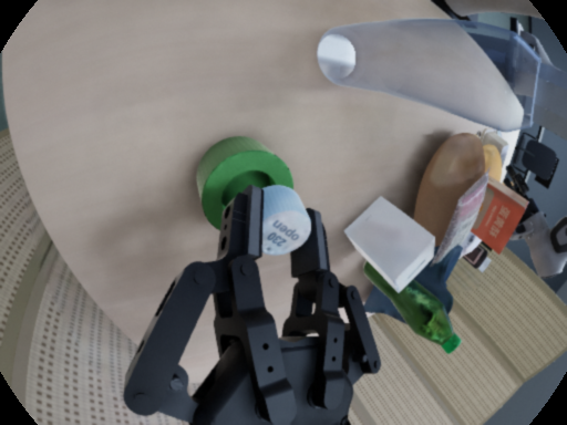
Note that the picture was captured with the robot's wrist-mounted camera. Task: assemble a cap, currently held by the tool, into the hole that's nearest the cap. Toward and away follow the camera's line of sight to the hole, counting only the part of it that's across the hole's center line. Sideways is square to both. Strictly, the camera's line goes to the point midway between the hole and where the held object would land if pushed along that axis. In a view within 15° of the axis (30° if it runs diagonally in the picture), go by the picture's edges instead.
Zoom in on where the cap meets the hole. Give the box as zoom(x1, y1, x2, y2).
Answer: zoom(200, 130, 340, 270)
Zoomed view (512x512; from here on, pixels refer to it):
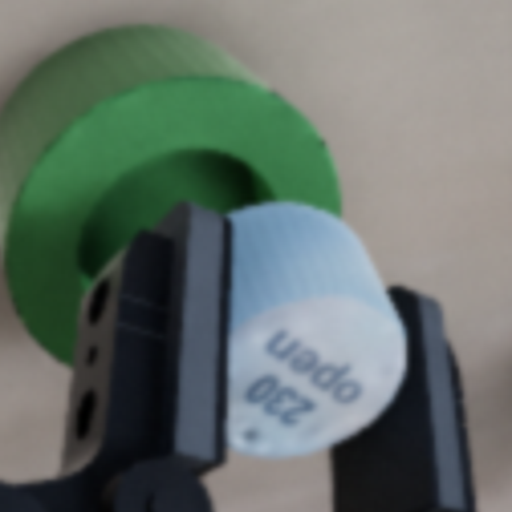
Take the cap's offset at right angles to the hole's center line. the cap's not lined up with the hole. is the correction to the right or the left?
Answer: to the left
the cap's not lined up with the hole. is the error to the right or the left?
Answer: to the right
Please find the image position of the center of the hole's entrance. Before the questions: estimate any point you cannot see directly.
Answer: (182, 247)
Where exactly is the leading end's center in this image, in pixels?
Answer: (265, 289)
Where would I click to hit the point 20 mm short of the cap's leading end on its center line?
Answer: (298, 373)
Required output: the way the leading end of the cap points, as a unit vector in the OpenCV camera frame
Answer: [-0.27, -0.61, 0.74]
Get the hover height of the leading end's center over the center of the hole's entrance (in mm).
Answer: 22 mm
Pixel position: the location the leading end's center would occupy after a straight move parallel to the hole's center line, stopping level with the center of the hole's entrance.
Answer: (220, 229)
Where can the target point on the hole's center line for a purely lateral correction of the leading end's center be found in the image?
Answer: (223, 310)
